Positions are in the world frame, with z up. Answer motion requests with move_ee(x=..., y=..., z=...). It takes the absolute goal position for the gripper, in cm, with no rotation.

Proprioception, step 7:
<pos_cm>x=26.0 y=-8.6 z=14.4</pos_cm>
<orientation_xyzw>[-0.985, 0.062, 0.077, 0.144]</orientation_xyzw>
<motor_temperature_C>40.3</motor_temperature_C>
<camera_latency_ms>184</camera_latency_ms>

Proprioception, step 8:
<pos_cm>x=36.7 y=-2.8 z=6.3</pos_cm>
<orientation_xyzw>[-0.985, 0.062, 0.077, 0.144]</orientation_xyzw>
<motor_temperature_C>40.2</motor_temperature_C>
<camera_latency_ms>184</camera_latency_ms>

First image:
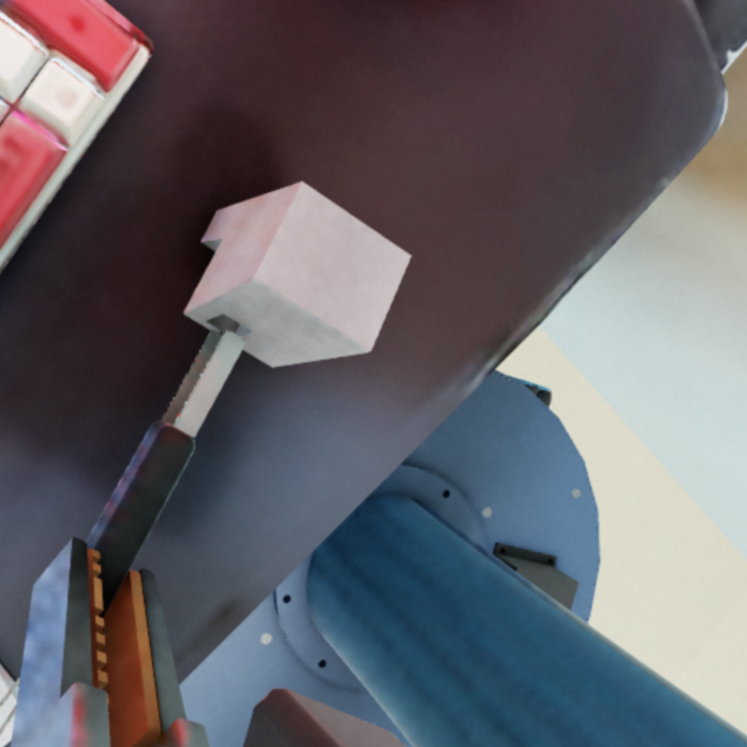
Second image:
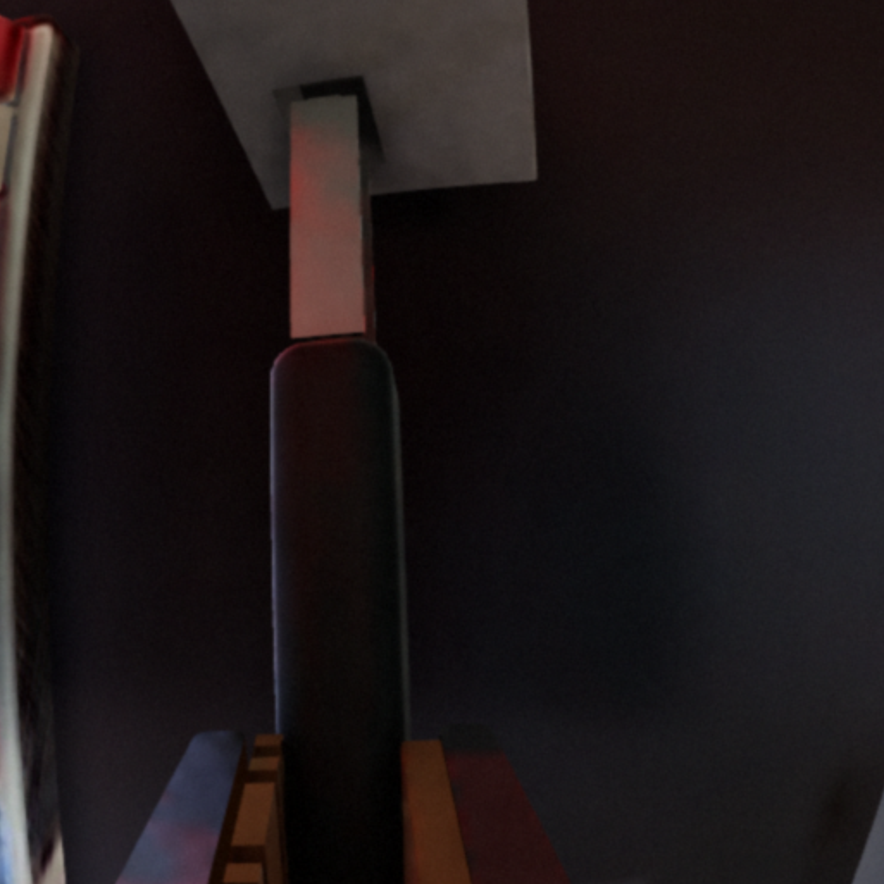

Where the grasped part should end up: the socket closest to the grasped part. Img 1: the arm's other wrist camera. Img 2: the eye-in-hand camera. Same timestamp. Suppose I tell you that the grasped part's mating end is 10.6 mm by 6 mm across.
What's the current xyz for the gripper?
x=36.7 y=-2.8 z=6.3
